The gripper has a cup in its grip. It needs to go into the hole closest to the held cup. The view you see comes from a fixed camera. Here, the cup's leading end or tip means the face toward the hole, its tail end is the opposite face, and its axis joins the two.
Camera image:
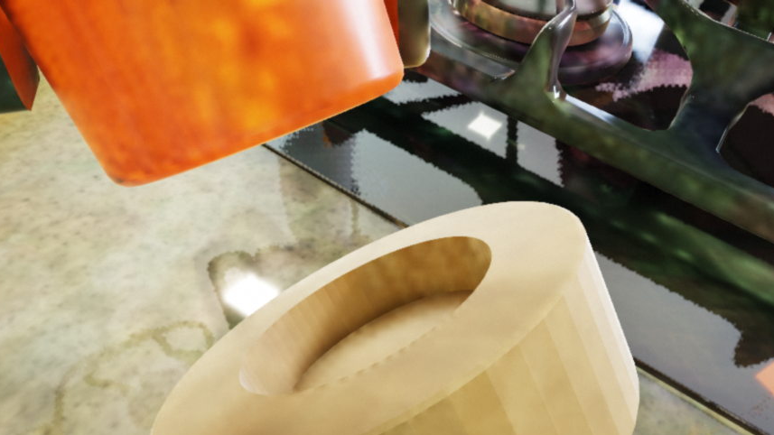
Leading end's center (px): (270, 133)
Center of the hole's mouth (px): (365, 303)
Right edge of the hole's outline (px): (481, 240)
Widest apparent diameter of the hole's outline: 283 px
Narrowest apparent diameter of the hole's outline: 93 px
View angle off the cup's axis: 87.8°
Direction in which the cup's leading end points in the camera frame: [0.33, 0.88, 0.35]
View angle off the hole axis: 71.1°
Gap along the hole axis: 35 mm
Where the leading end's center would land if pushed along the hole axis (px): (363, 304)

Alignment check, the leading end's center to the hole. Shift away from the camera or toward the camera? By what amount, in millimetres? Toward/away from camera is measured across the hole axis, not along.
0 mm

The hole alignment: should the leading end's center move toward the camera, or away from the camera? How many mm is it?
0 mm

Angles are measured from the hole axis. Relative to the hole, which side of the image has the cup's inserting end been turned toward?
Left

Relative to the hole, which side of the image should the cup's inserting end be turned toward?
Right

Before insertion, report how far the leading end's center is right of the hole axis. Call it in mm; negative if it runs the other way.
0

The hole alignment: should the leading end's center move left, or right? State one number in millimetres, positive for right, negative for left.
0

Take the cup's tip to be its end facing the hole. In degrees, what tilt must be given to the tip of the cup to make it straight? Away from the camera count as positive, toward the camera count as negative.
-2.8°
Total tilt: 5.1°
